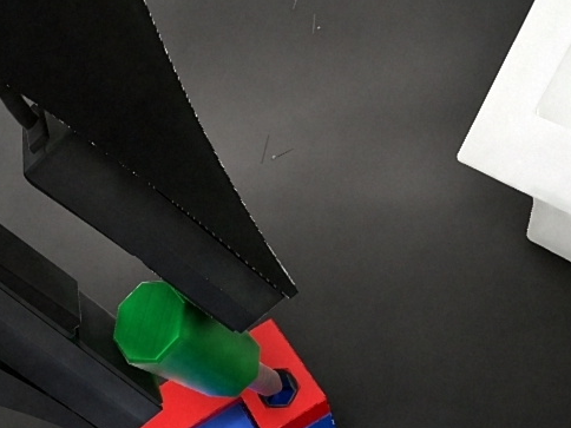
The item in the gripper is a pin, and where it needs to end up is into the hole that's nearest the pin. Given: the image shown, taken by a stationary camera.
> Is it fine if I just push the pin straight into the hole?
No. Tilt the pin's top 16° to the right, pivoting on its lower end. Then guide it straight in.

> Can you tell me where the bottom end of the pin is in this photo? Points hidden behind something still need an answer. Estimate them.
(276, 386)

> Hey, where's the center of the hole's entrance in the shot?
(277, 388)

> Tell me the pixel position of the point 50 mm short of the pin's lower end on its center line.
(157, 325)

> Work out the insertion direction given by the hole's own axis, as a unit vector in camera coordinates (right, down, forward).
[0.29, 0.52, 0.80]

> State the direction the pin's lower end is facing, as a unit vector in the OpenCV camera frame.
[0.51, 0.37, 0.77]

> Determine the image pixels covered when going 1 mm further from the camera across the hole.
4.2

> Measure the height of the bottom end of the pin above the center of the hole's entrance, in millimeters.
0.3 mm

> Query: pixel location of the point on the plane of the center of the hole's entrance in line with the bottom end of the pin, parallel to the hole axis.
(276, 387)

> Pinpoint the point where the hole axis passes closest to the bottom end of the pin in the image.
(276, 387)
